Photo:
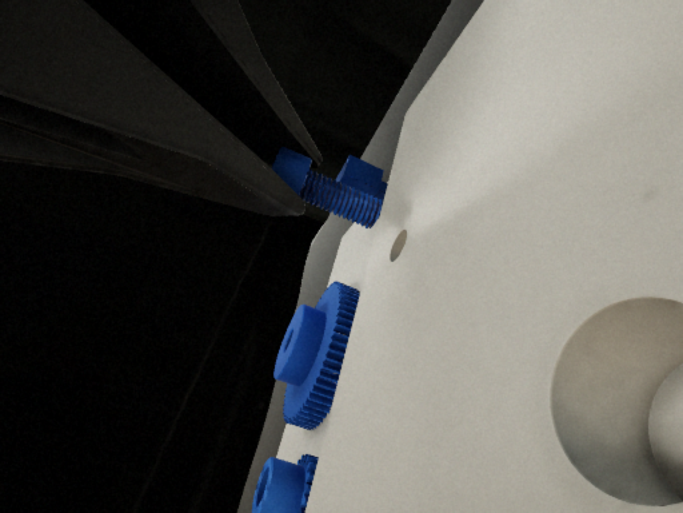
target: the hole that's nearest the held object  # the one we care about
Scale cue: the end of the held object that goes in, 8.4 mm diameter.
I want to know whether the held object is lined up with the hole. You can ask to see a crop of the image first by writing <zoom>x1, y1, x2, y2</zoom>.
<zoom>290, 110, 500, 320</zoom>
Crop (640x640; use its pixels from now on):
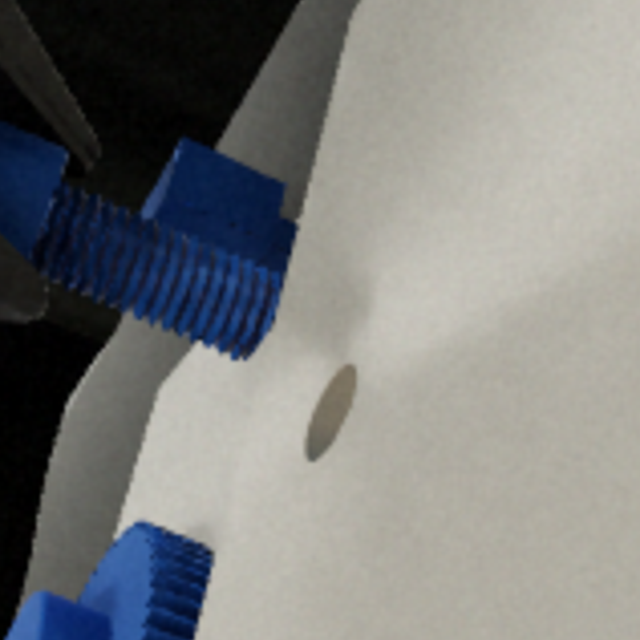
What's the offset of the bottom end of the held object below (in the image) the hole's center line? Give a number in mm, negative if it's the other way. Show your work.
Leading end at (260, 318), hole at (329, 412)
Gap along the axis ≈ 9.0 mm
Pushed straight in, it lands at (353, 360)
Its miss has a component of 57.5 px toward the top of the picture
Scale that way ≈ 11.59 px/mm
Offset = 57.5 / 11.59 = 5.0 mm
Final answer: -5.0
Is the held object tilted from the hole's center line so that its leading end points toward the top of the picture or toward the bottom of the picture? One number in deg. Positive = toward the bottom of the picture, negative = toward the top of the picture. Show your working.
Leading end at (260, 318)
20 mm back along its center line: (40, 227)
If it were straight, that would be at (42, 222)
The difference has a component of 5.6 px toward the bottom of the picture
At about 12.33 px/mm, that's 5.6 / 12.33 = 0.5 mm
Its rear end leans asin(0.5 / 20) = 1° that way, so its leading end points toward the top of the picture
Final answer: -1
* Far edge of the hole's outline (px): (315, 404)
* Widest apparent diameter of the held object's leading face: 98 px
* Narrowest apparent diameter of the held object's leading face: 22 px
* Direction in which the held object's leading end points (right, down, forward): [0.92, 0.35, 0.19]
